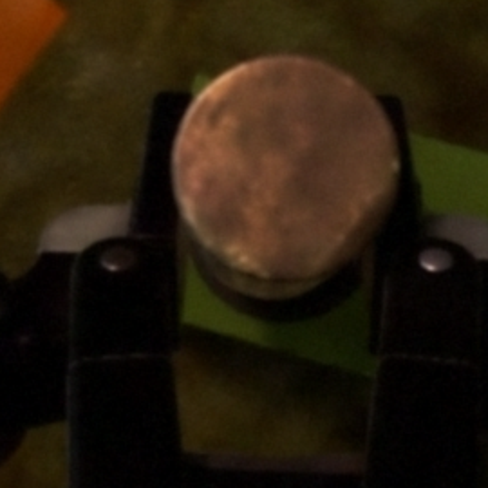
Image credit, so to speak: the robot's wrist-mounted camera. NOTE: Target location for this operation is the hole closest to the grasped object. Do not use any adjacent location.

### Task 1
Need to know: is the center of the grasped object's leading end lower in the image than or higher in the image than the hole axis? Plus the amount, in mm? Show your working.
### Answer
Lower end at (273, 217), hole at (283, 222)
Gap along the axis ≈ 3.0 mm
Pushed straight in, it lands at (273, 219)
Its miss has a component of 3.1 px toward the top of the picture
Scale that way ≈ 5.4 px/mm
Offset = 3.1 / 5.4 = 0.6 mm
=> higher, 0.6 mm

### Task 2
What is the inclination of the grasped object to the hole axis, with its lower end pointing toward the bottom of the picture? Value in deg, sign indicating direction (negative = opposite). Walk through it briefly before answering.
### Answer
Lower end at (273, 217)
50 mm back along its center line: (279, 188)
If it were straight, that would be at (273, 191)
The difference has a component of 2.8 px toward the top of the picture
At about 6.72 px/mm, that's 2.8 / 6.72 = 0.4 mm
Its top leans asin(0.4 / 50) = 0° that way
=> 0

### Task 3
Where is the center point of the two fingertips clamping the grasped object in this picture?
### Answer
(279, 140)

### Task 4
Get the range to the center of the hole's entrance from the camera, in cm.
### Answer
26.0 cm

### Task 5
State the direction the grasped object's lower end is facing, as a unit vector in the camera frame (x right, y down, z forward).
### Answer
[-0.03, 0.23, 0.97]
